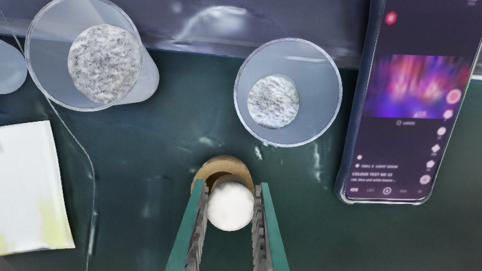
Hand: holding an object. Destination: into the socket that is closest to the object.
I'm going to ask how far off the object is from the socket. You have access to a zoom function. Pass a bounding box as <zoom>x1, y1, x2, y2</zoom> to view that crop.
<zoom>180, 150, 290, 260</zoom>
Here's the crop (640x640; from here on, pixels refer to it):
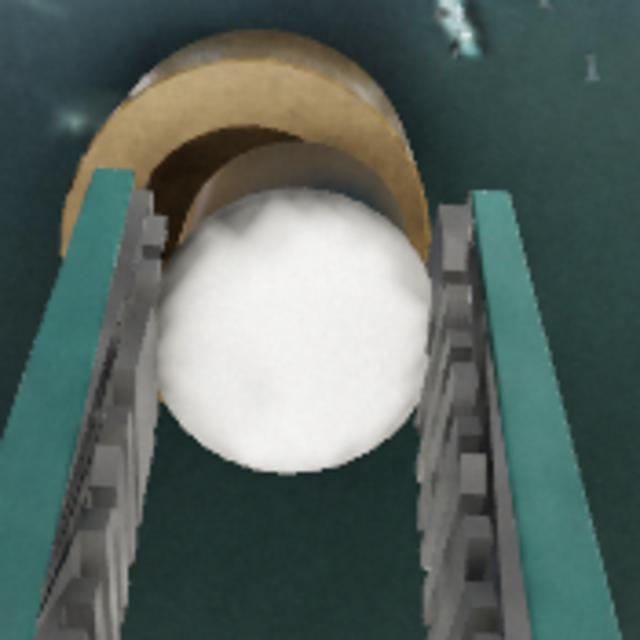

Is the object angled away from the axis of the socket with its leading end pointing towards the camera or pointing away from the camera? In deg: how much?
towards, 3°

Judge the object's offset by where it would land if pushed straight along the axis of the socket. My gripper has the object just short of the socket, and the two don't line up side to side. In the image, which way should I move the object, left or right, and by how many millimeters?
Left, 6.2 mm

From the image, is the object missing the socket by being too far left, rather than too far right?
No

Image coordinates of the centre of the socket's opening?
(246, 241)

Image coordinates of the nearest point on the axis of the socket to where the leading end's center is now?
(244, 251)

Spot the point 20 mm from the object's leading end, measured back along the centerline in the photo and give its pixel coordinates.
(294, 328)

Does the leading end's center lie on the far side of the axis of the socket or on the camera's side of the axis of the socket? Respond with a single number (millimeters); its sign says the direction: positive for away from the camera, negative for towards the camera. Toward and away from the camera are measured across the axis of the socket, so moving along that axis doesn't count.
-0.9

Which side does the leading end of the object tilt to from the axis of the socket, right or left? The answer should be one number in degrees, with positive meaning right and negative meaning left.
-1

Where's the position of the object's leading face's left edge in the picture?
(181, 237)

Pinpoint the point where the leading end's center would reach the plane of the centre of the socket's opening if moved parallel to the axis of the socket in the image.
(295, 240)

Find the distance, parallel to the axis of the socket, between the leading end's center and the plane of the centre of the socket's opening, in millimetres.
3.2 mm

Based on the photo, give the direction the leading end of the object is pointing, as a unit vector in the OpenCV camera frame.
[-0.05, -0.09, 0.99]

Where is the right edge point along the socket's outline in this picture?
(363, 255)

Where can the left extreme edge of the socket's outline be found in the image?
(128, 228)

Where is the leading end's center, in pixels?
(295, 249)
